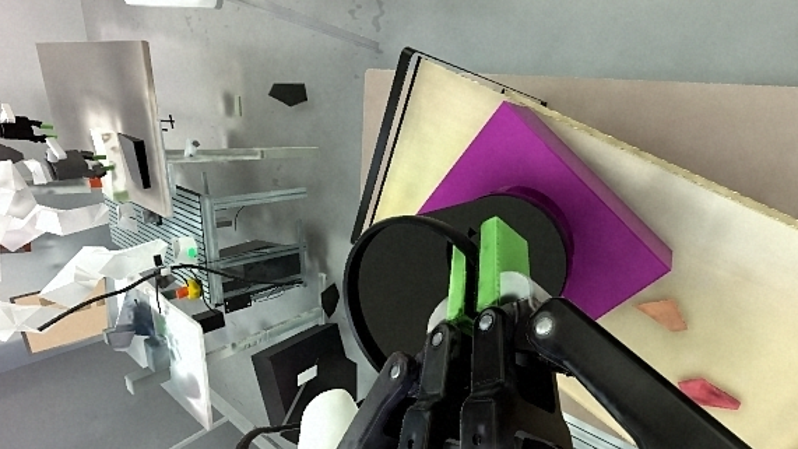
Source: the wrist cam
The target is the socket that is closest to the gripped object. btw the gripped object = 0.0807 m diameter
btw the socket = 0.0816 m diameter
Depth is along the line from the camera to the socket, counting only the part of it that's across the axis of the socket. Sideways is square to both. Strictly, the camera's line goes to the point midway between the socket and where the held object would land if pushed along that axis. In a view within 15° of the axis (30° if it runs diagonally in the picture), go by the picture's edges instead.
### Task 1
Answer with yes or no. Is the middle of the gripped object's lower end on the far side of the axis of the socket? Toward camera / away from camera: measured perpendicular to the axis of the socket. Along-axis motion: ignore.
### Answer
no
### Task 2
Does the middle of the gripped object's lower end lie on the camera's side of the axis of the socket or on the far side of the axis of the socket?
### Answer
camera's side
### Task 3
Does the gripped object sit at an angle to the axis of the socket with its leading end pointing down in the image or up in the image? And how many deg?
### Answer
up, 1°
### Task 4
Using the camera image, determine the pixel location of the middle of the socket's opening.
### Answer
(514, 244)
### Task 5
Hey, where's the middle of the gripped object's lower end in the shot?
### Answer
(507, 256)
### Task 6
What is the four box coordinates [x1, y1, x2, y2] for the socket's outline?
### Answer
[465, 185, 574, 298]
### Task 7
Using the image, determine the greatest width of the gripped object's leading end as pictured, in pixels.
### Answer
130 px
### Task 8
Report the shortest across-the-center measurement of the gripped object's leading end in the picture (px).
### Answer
115 px
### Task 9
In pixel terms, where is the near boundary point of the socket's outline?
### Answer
(565, 215)
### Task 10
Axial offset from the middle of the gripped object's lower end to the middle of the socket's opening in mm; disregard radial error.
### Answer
29.8 mm
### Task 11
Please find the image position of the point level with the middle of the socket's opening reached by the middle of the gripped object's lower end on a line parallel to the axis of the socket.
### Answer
(524, 246)
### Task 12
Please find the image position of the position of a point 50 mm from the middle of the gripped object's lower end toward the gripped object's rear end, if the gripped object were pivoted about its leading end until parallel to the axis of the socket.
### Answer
(468, 279)
